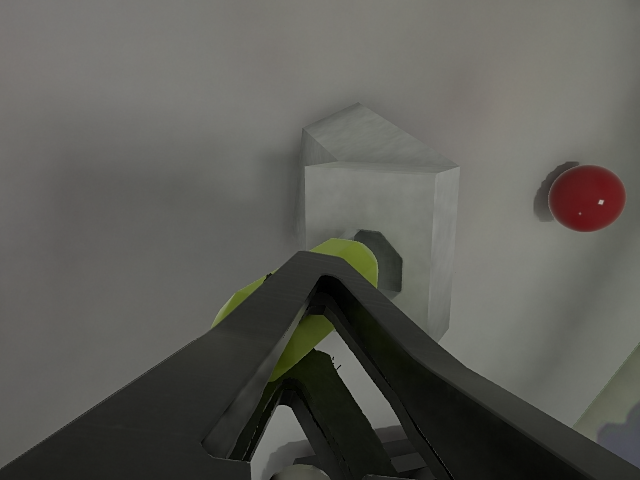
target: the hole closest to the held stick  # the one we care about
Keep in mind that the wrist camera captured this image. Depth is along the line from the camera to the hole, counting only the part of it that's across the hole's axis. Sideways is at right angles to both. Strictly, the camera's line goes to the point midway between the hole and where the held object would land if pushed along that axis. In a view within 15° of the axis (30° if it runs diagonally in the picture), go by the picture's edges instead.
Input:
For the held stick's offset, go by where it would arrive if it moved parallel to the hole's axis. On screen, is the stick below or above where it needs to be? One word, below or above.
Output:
above

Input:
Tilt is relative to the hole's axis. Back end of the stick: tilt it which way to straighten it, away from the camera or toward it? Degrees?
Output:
Toward the camera, 3°

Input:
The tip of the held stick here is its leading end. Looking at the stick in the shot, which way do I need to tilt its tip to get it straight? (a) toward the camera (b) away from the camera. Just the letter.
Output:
b

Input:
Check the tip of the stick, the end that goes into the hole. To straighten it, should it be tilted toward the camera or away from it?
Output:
Away from it

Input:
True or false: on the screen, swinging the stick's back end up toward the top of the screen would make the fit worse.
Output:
False

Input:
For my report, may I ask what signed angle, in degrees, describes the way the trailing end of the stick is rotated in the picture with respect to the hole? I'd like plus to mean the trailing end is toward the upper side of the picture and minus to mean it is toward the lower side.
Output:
-3°
